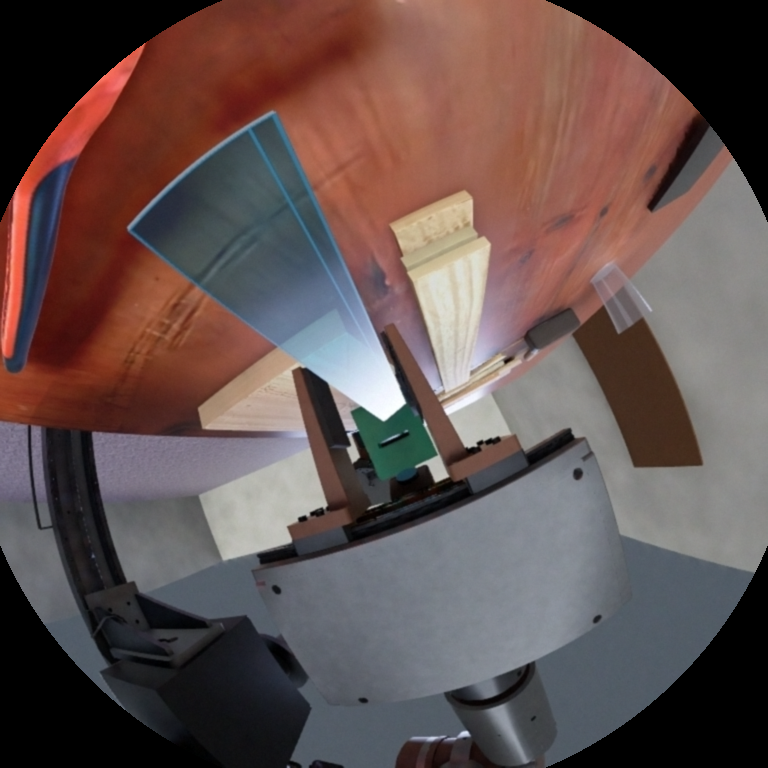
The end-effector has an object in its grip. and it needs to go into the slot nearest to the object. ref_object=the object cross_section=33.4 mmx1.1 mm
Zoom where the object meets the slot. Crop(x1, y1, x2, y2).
crop(320, 340, 440, 460)
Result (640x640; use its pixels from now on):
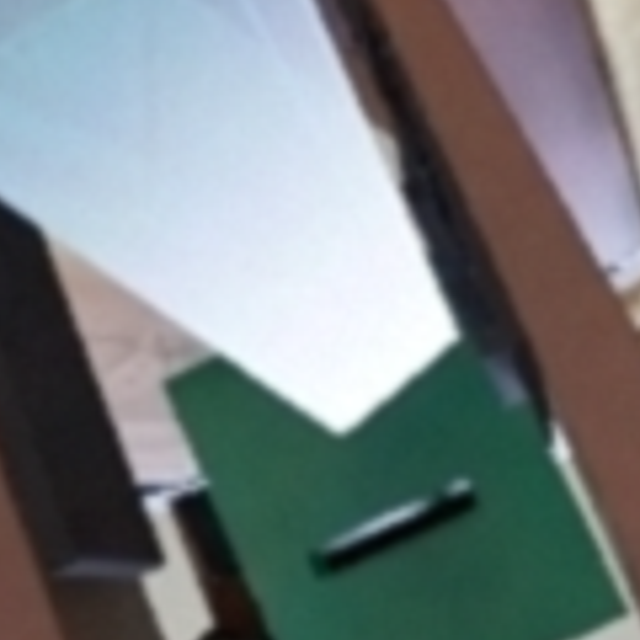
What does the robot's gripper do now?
Turn the object 15° clockwise, as seen from its rear end. Shift the object 32.0 mm toward the bottom of the picture. Then slide it straight in.
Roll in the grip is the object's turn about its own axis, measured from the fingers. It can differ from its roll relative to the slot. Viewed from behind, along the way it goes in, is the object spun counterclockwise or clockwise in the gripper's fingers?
counterclockwise
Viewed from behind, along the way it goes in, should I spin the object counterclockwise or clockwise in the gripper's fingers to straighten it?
clockwise
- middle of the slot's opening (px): [392, 530]
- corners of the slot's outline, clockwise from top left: [305, 553], [467, 478], [479, 506], [317, 581]
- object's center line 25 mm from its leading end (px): [384, 367]
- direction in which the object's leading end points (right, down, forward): [0.14, 0.22, 0.96]
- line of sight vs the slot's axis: 7°
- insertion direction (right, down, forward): [0.15, 0.22, 0.96]
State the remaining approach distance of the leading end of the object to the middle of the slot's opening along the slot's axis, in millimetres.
Hard to tell when looking along the axis: roughly 0 to 27 mm. A look from the side would settle it.
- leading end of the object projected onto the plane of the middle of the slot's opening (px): [399, 384]
